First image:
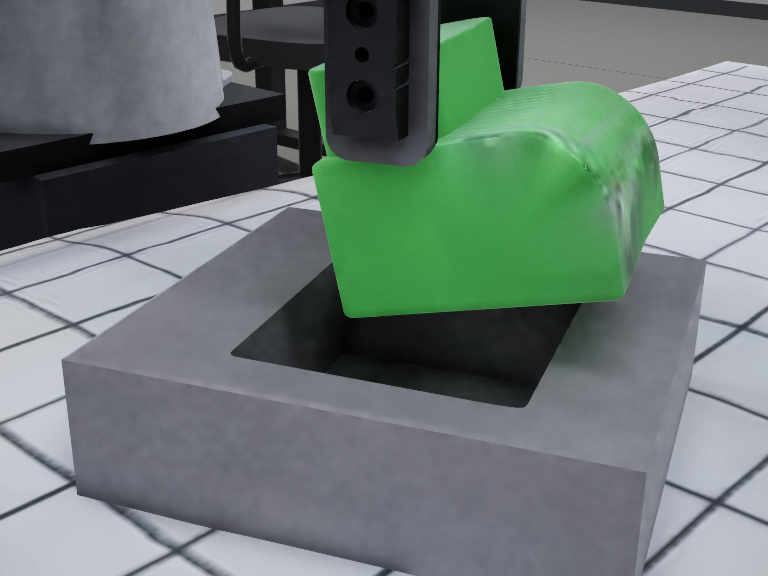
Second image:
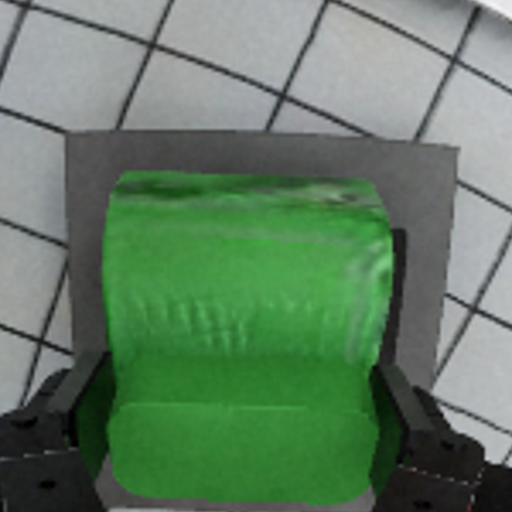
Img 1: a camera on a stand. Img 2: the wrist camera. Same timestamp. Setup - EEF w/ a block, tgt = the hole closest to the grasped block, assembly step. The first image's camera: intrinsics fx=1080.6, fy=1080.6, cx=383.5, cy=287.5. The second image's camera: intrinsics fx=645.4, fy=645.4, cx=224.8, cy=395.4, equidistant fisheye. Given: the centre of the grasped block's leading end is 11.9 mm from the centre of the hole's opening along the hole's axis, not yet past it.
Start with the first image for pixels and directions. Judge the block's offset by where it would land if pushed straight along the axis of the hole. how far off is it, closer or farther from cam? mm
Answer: farther, 9 mm
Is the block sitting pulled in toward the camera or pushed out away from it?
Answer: Pushed out away from the camera, 9 mm.
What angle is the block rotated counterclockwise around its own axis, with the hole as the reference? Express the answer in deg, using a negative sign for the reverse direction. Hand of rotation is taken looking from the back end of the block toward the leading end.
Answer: 0
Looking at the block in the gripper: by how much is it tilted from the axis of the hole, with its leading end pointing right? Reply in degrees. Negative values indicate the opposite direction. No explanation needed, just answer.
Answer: 13
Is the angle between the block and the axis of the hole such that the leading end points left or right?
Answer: Right
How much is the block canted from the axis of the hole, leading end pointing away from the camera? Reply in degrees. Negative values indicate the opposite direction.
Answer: -4
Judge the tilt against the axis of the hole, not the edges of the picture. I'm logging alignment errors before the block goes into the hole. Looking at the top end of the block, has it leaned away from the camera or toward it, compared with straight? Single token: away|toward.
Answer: away
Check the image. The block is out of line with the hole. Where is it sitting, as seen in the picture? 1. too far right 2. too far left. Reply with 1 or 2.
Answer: 1
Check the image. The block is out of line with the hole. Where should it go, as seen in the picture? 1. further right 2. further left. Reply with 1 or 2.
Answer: 2
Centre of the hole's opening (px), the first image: [419, 318]
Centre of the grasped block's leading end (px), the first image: [512, 262]
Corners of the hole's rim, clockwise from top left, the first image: [222, 355], [343, 252], [589, 287], [524, 410]
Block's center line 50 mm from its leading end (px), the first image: [474, 52]
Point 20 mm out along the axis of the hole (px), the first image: [421, 239]
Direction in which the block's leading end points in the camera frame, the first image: [0.21, 0.93, 0.30]
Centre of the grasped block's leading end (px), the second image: [242, 281]
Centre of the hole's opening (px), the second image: [287, 332]
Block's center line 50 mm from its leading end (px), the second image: [238, 387]
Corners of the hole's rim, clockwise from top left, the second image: [174, 217], [409, 228], [385, 435], [175, 428]
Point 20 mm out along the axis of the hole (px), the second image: [291, 355]
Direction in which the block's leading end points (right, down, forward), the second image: [0.04, -0.60, 0.80]
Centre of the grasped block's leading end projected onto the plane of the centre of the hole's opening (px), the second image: [242, 271]
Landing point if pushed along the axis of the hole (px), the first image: [509, 308]
